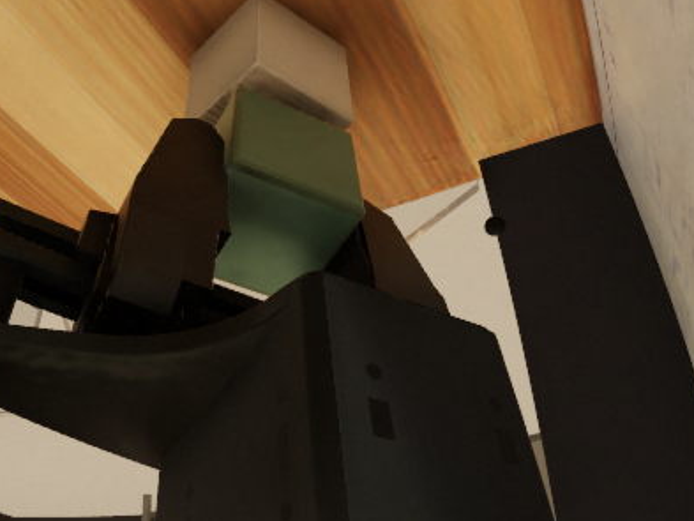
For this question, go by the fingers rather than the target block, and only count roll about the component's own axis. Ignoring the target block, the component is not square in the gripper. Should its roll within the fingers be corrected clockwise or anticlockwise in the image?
Clockwise
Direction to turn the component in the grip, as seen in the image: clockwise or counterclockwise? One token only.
clockwise
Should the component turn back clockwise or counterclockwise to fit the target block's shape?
clockwise
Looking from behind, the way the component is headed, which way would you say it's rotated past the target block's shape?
Counterclockwise.
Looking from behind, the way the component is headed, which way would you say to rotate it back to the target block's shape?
Clockwise.
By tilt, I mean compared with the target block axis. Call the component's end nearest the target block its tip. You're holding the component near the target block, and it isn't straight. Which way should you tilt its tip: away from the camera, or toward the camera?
toward
